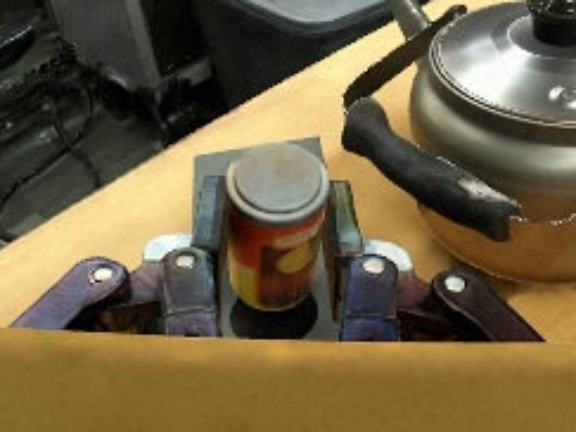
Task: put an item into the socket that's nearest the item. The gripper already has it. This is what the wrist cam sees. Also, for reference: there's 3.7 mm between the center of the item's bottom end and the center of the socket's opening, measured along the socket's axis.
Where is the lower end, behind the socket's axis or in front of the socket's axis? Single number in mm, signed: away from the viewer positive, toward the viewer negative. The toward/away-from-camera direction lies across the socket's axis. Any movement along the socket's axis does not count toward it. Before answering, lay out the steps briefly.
Lower end at (272, 275), socket at (273, 313)
Gap along the axis ≈ 3.7 mm
Pushed straight in, it lands at (273, 283)
Its miss has a component of 30.0 px away from the viewer
Scale that way ≈ 2.32 px/mm
Offset = 30.0 / 2.32 = 12.9 mm
Final answer: 12.9
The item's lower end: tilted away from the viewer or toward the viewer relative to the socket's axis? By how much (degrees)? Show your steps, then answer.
If it were straight, the item would be seen about 45° from end-on
It's seen about 31° from end-on
Its tail end leans 45 - 31 = 14° toward the viewer, so its lower end points away from the viewer
Final answer: 14° away
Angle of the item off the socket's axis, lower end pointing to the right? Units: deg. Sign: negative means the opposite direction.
-7
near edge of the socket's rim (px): (280, 348)
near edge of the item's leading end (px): (278, 312)
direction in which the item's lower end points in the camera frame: [-0.02, 0.56, 0.83]
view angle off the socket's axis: 42°
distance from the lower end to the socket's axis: 13.1 mm
